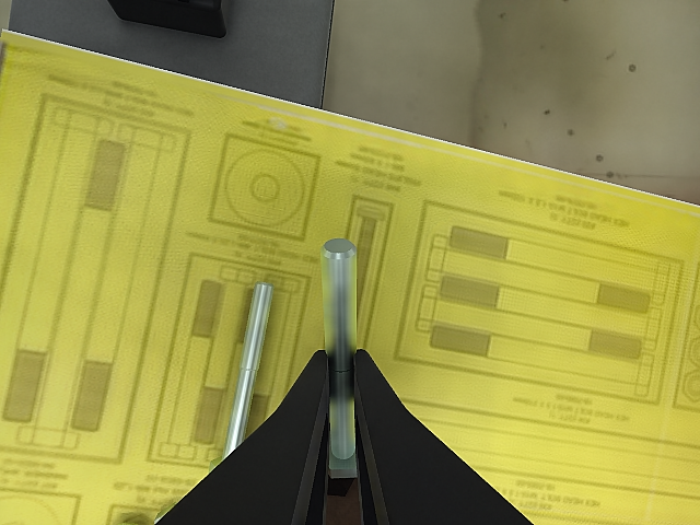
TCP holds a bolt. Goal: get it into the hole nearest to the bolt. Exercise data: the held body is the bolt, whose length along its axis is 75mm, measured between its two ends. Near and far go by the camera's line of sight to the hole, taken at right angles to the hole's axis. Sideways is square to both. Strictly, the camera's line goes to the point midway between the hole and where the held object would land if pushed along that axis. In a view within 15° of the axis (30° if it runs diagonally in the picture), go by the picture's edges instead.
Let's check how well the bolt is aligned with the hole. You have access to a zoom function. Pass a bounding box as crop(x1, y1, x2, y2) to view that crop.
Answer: crop(290, 325, 490, 525)
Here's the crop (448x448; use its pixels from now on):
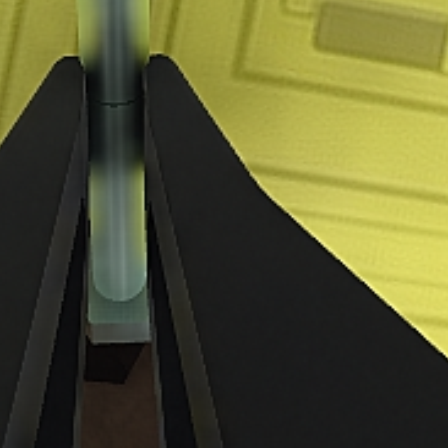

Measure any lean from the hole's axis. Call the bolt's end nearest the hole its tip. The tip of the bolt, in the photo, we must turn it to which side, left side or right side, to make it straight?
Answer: left

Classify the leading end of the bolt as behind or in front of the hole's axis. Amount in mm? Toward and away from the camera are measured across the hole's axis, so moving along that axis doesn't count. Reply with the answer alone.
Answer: 2.9 mm behind

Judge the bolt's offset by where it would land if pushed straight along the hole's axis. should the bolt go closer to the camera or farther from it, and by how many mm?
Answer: closer to the camera, 2.9 mm

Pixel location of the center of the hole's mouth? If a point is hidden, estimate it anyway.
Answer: (92,328)

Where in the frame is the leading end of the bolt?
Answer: (120,299)

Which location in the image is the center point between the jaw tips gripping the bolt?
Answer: (115,96)

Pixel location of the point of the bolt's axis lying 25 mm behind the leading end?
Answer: (117,178)

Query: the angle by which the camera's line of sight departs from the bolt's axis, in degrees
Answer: 32

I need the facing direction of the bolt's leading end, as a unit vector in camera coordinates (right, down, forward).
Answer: [0.01, 0.83, 0.55]

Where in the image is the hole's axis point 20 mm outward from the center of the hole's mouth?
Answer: (129,240)

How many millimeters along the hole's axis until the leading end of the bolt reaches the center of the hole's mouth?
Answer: 4.2 mm

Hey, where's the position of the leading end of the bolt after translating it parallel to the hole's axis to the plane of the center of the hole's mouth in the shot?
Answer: (112,317)

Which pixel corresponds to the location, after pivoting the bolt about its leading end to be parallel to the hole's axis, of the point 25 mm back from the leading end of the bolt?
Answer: (171,183)
